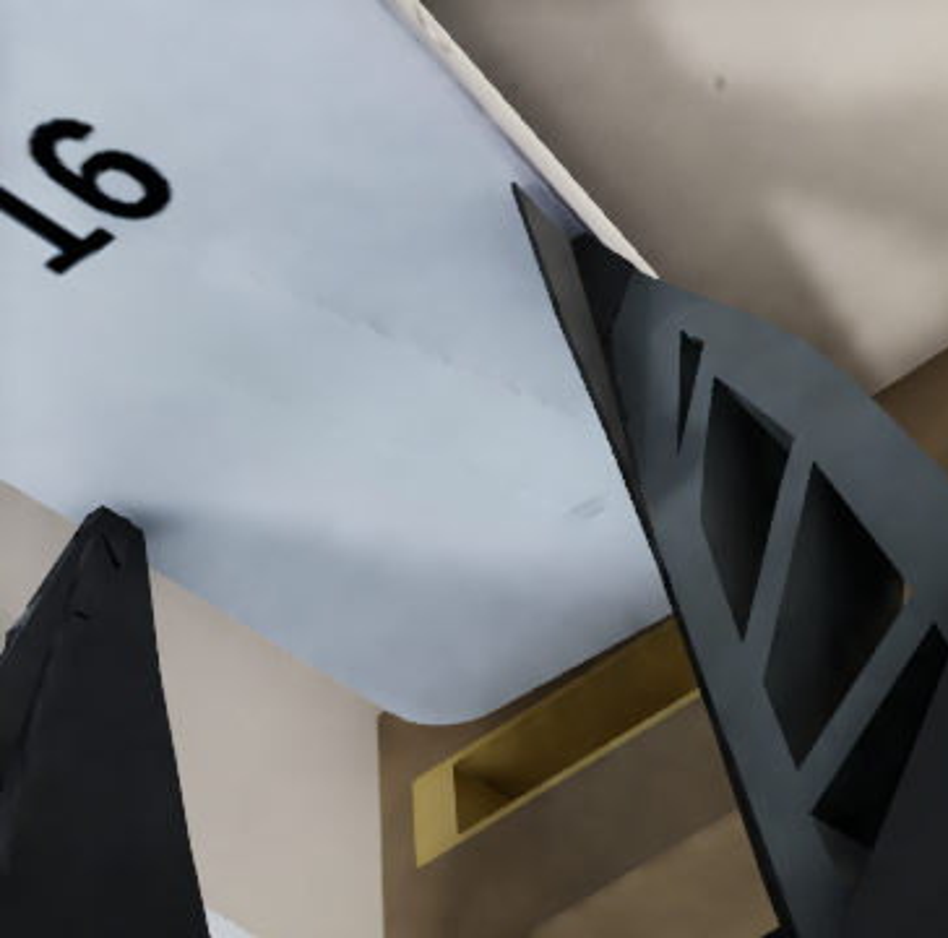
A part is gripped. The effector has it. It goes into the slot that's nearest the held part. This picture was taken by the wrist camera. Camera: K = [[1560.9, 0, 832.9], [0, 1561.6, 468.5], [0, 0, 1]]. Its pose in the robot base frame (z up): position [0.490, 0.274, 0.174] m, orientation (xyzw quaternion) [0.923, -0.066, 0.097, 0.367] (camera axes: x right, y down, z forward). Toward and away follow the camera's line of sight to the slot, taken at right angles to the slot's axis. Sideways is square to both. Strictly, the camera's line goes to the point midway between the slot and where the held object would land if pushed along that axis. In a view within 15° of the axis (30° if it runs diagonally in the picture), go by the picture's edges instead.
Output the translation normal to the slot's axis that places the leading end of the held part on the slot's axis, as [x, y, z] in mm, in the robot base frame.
[-1.7, -1.0, 6.6]
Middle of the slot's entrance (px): (650, 677)
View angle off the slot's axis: 48 degrees
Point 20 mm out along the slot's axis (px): (544, 599)
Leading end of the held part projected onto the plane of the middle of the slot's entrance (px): (655, 629)
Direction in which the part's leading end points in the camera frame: [0.44, 0.50, 0.75]

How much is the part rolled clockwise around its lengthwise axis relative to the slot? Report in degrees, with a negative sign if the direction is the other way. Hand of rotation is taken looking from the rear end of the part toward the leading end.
+1

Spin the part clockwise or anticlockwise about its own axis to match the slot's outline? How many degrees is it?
Anticlockwise, 1 degree

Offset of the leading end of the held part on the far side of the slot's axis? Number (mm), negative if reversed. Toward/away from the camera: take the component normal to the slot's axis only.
+4.7

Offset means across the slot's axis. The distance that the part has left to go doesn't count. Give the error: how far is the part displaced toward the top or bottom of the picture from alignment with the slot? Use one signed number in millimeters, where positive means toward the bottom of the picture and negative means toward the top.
-5.0 mm

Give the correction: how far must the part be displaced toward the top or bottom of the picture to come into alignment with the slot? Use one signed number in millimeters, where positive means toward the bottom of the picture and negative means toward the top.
+5.0 mm

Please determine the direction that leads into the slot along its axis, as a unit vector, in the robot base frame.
[0.49, -0.87, 0.00]
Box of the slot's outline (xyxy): [452, 514, 872, 836]
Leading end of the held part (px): (629, 609)

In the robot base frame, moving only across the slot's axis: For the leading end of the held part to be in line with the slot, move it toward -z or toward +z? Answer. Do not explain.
+z

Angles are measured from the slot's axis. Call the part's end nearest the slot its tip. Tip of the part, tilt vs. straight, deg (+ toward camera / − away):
-7°
